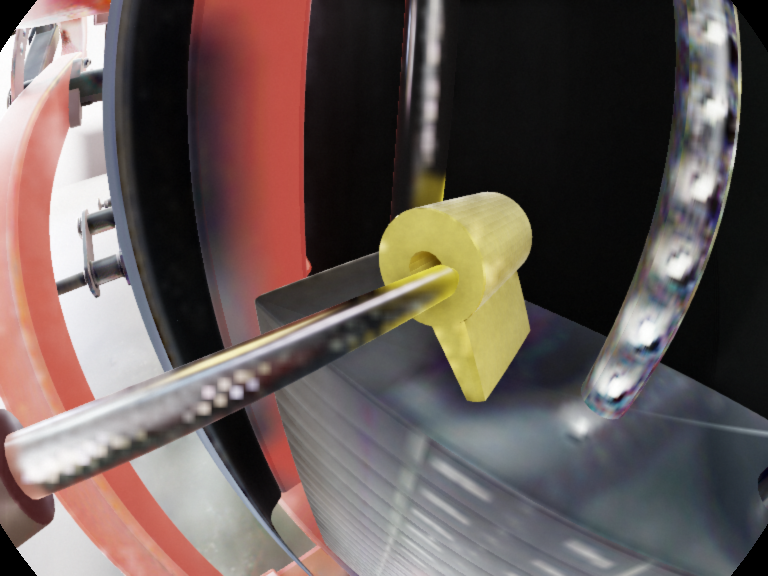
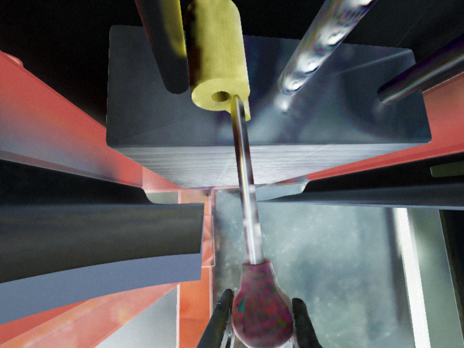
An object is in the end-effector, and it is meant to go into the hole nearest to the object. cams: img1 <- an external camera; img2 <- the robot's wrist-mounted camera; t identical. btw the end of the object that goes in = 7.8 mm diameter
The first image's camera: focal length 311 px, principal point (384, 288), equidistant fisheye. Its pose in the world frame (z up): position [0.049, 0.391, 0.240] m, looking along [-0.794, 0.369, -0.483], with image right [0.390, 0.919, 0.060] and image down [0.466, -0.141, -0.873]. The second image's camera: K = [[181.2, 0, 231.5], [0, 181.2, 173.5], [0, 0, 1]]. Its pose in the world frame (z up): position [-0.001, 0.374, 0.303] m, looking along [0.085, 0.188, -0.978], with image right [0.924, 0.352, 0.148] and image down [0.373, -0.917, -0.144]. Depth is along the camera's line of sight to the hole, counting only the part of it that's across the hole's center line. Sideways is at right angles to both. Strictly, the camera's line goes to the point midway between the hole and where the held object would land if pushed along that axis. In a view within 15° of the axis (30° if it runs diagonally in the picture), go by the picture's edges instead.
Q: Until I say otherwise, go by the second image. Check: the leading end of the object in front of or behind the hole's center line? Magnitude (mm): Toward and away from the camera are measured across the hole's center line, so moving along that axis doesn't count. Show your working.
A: The second image: leading end at (235, 96), hole at (220, 96)
The first image: leading end at (452, 276), hole at (426, 270)
Let g be the gap along the axis, d the offset away from the second image's camera, and s the offset to the right in the second image
s ≈ 8.6 mm
In the second image it looks 0.7 mm out along the axis: 0.86 g + 0.51 d - 0.02 s = 0.7
In the first image it looks 4.4 mm across the axis (down is positive): 0.84 d + 0.54 s = 4.4
Solving: g = 1.2 mm, d = -0.3 mm
Answer: 0.3 mm in front
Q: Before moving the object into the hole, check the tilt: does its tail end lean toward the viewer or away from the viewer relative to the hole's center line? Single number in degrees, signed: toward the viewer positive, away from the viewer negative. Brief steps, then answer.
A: If it were straight, the object would be seen about 60° from end-on
It's seen about 55° from end-on
Its tail end leans 60 - 55 = 5° toward the viewer, so its leading end points away from the viewer
Answer: 5
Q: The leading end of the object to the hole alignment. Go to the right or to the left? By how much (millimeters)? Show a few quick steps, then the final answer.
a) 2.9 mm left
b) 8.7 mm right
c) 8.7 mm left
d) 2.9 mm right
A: Leading end at (235, 96), hole at (220, 96)
Gap along the axis ≈ 1.2 mm
Pushed straight in, it lands at (235, 94)
Its miss has a component of 14.9 px to the right
Scale that way ≈ 1.72 px/mm
Offset = 14.9 / 1.72 = 8.7 mm
Answer: c
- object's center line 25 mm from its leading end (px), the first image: (389, 306)
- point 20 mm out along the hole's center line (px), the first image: (377, 297)
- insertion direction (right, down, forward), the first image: [0.64, -0.34, 0.69]
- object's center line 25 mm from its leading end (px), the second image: (240, 136)
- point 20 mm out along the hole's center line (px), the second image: (224, 129)
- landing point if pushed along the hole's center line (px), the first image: (454, 274)
